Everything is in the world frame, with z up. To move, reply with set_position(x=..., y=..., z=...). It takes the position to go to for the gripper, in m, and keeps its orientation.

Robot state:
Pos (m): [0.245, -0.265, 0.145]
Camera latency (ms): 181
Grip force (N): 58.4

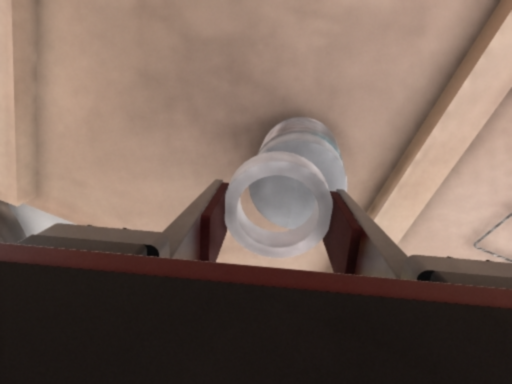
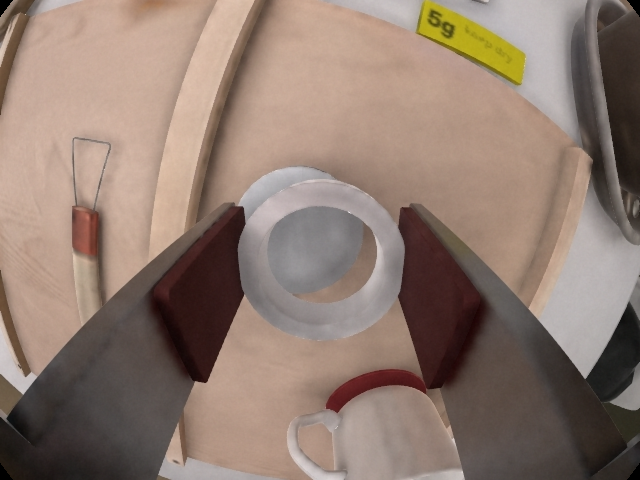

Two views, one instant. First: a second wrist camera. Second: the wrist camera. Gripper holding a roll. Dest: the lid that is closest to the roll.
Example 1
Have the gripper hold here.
set_position(x=0.245, y=-0.265, z=0.145)

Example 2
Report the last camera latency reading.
181 ms
